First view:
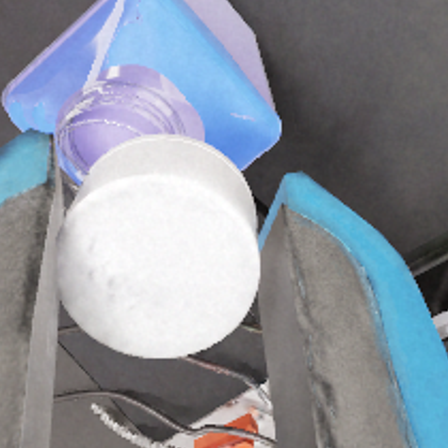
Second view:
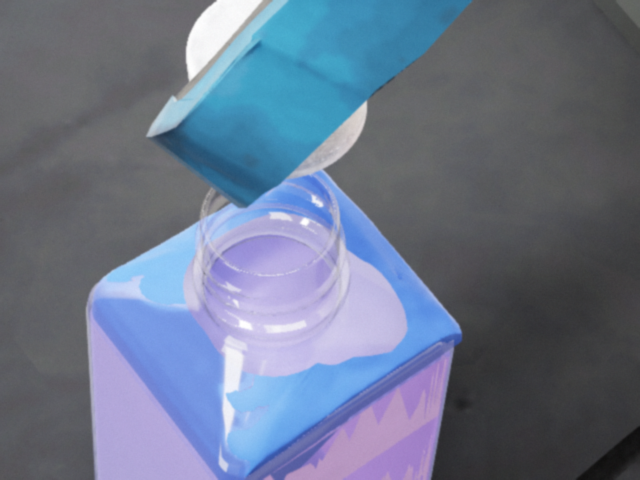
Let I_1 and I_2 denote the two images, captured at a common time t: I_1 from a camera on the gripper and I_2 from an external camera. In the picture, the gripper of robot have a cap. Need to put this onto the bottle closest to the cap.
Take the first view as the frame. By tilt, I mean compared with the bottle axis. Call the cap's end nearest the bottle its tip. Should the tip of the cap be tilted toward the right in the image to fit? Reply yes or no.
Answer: no
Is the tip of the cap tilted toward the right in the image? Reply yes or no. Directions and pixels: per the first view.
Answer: yes
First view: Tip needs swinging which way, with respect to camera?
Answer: Toward the camera.
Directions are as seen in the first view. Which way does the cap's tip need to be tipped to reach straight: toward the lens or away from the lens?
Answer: Toward the lens, by 7°.
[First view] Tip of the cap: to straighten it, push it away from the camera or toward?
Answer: Toward
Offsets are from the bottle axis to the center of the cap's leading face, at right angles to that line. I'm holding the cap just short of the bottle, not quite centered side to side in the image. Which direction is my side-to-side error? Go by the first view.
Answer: Rightward.
